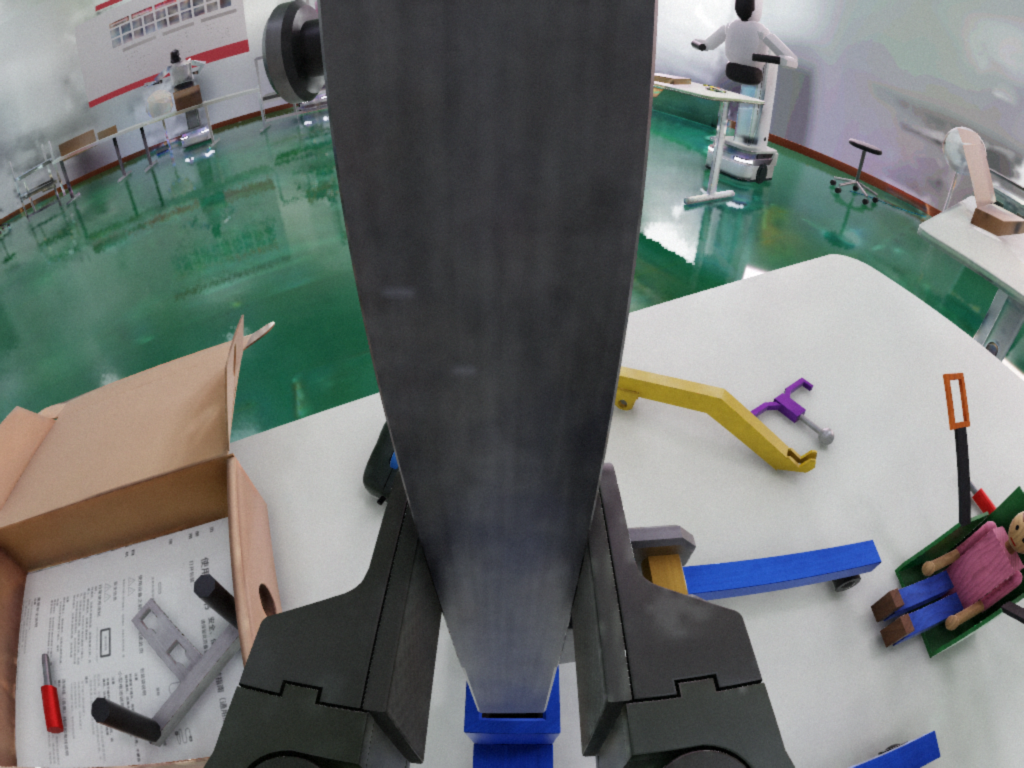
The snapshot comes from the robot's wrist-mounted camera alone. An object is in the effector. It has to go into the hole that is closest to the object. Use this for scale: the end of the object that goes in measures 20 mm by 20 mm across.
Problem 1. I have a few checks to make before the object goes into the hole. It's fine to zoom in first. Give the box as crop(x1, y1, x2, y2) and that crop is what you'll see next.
crop(430, 580, 600, 750)
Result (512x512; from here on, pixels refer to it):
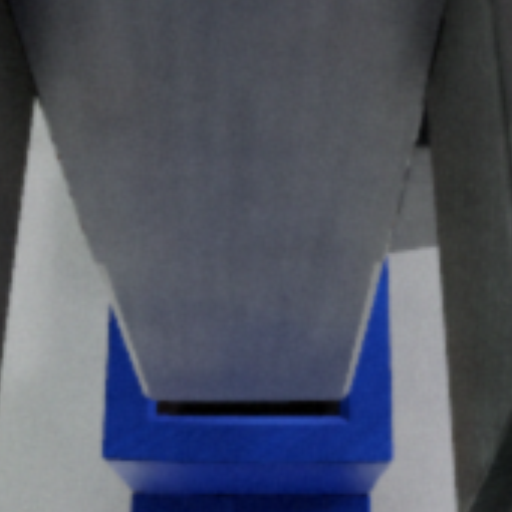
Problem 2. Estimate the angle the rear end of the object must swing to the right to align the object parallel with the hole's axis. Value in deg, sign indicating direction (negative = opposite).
0
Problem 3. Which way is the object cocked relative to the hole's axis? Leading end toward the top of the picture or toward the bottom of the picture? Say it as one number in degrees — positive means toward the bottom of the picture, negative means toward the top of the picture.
2
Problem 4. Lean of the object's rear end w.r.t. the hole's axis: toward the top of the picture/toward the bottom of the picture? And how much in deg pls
up, 2°
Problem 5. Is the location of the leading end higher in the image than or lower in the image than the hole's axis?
lower
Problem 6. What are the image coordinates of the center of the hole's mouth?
(249,332)
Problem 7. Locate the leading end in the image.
(246,311)
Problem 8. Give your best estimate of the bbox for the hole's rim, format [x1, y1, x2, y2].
[151, 245, 344, 419]
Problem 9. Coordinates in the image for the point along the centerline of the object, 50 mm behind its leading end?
(239,137)
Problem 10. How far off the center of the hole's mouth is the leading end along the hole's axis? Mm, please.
Hard to tell when looking along the axis: roughly 6 to 25 mm. A look from the side would settle it.
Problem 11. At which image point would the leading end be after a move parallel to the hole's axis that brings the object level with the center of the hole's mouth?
(248,348)
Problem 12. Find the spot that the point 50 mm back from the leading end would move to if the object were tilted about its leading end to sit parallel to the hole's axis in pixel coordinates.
(237,162)
